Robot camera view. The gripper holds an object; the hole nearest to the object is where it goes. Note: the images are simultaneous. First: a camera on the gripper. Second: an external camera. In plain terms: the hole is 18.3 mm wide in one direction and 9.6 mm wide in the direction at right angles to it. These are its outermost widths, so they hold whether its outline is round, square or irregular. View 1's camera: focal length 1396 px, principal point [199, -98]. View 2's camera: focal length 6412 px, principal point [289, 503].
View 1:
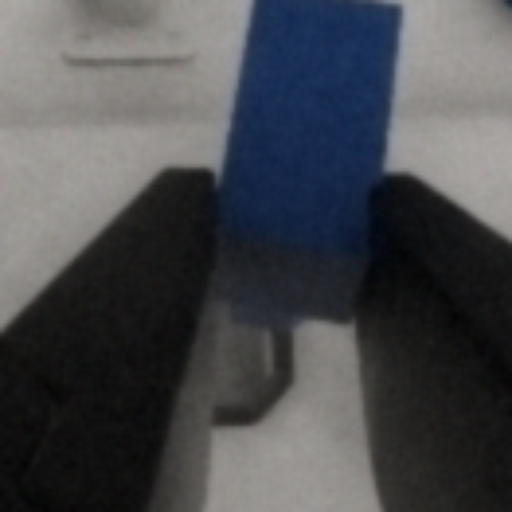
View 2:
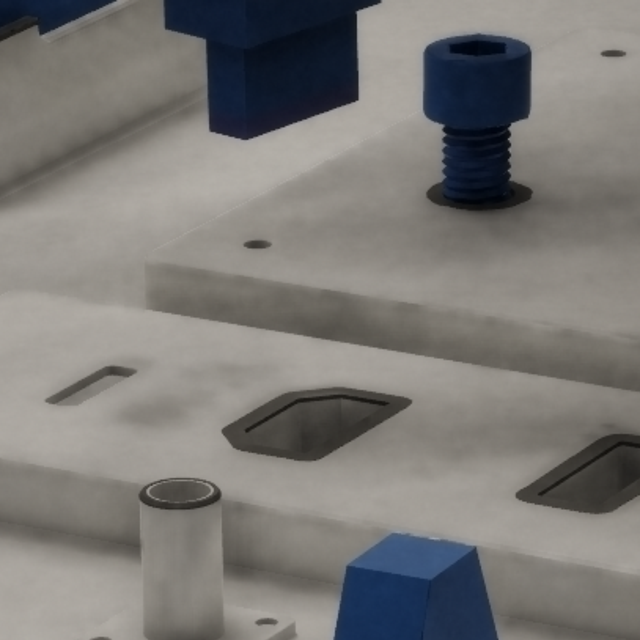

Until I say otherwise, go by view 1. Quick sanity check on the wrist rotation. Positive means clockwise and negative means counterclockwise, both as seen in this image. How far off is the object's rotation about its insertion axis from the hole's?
14°

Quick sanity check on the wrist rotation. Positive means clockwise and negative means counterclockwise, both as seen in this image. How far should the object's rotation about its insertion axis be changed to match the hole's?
-14°

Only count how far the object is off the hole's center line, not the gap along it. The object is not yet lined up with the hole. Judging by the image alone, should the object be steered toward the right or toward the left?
Toward the left

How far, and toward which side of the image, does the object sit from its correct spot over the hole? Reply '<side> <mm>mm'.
right 4.4mm

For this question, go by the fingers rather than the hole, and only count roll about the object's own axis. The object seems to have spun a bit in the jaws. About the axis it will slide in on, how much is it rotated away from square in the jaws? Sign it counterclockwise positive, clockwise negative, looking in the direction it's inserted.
-10°
